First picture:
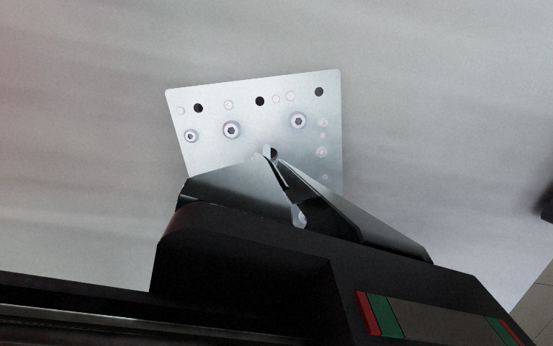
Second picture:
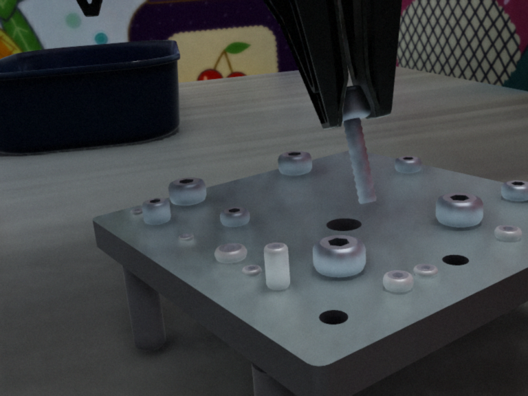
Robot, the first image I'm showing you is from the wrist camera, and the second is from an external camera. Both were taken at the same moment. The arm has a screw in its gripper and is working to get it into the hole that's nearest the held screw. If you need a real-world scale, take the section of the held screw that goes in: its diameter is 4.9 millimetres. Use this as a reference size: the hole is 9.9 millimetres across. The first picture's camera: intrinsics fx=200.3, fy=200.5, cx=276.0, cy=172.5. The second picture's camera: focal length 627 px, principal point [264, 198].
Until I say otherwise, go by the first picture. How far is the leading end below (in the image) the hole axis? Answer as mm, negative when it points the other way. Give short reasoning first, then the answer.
Leading end at [266, 146], hole at [271, 154]
Gap along the axis ≈ 7.9 mm
Pushed straight in, it lands at [266, 144]
Its miss has a component of 10.2 px toward the top of the picture
Scale that way ≈ 1.38 px/mm
Offset = 10.2 / 1.38 = 7.4 mm
Answer: -7.4
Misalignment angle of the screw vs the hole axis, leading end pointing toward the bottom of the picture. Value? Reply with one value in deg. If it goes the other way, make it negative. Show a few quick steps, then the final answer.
Leading end at [266, 146]
10 mm back along its center line: [266, 155]
If it were straight, that would be at [267, 150]
The difference has a component of 5.2 px toward the bottom of the picture
At about 1.56 px/mm, that's 5.2 / 1.56 = 3.3 mm
Its tail end leans asin(3.3 / 10) = 19° that way, so its leading end points toward the top of the picture
Answer: -19
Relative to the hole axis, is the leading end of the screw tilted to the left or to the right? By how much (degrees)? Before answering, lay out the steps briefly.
Leading end at [266, 146]
10 mm back along its center line: [266, 155]
If it were straight, that would be at [267, 150]
The difference has a component of 0.6 px to the left
At about 1.59 px/mm, that's 0.6 / 1.59 = 0.4 mm
Its tail end leans asin(0.4 / 10) = 2° that way, so its leading end points to the right
Answer: 2° right
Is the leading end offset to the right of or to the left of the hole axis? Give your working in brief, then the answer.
Leading end at [266, 146], hole at [271, 154]
Gap along the axis ≈ 7.9 mm
Pushed straight in, it lands at [266, 144]
Its miss has a component of 4.4 px to the left
Scale that way ≈ 1.4 px/mm
Offset = 4.4 / 1.4 = 3.1 mm
Answer: left
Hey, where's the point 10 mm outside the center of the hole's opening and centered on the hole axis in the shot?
[271, 158]
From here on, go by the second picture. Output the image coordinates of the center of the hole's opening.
[343, 224]
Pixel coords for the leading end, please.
[368, 202]
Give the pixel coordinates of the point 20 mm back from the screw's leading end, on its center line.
[353, 130]
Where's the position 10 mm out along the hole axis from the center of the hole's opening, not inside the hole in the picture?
[342, 191]
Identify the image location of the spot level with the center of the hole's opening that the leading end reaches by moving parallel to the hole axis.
[368, 229]
